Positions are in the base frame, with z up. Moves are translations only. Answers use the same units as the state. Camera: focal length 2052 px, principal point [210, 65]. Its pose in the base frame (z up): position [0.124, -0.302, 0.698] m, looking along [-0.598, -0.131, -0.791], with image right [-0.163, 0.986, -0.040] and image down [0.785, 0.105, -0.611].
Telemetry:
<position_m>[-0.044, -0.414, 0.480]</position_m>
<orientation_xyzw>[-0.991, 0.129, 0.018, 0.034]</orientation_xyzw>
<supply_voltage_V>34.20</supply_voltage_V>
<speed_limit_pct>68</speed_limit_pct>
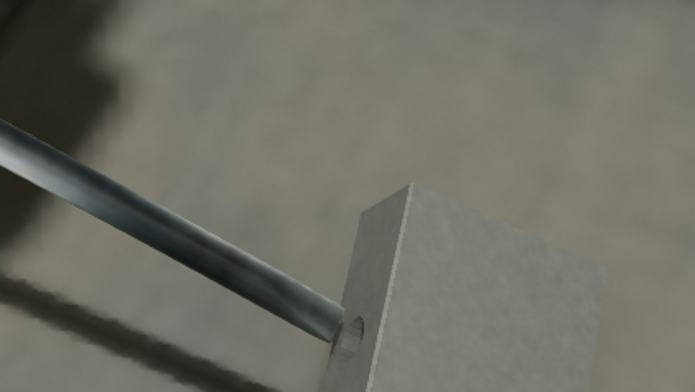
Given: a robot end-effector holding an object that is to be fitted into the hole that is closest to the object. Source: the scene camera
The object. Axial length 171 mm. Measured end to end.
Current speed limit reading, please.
68%

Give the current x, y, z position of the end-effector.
[-0.044, -0.414, 0.480]

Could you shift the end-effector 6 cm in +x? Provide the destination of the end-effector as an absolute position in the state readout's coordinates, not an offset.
[0.016, -0.414, 0.480]

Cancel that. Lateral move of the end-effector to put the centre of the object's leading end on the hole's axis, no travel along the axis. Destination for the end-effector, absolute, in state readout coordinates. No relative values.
[-0.044, -0.415, 0.478]
